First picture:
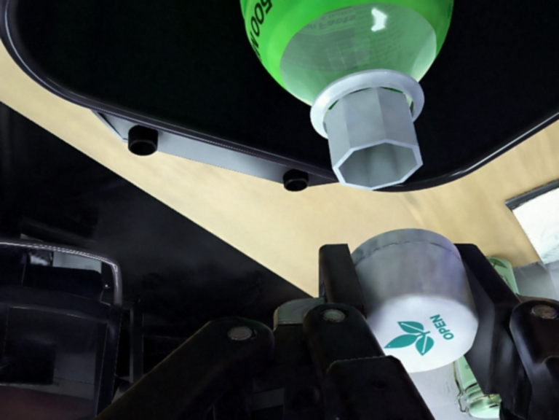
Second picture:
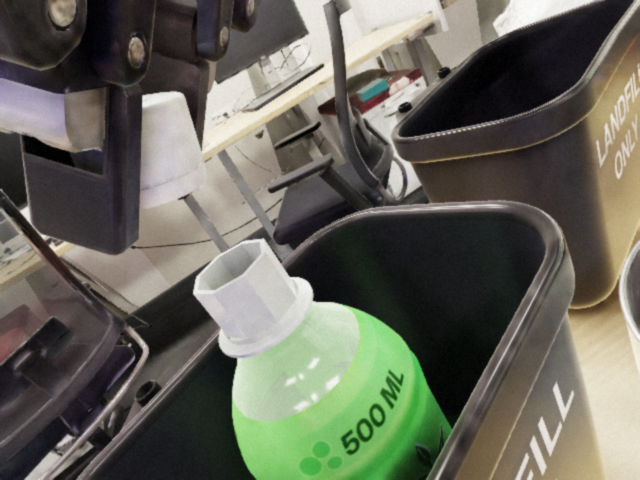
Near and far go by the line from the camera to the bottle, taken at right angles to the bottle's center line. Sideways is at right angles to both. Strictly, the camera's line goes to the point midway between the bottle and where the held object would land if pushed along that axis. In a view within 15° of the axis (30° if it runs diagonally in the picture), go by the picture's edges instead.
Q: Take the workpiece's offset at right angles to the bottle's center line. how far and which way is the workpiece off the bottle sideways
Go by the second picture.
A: 5 mm left
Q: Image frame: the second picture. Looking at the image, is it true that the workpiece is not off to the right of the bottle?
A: Yes
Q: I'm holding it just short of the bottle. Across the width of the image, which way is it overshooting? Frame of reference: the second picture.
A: To the left.
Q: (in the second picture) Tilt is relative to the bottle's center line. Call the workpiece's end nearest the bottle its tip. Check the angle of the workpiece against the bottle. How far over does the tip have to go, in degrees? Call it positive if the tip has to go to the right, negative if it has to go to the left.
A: +17°
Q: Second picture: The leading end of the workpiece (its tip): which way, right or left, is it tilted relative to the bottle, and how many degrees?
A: Left, 17°
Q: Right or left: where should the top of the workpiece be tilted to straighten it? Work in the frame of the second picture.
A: left
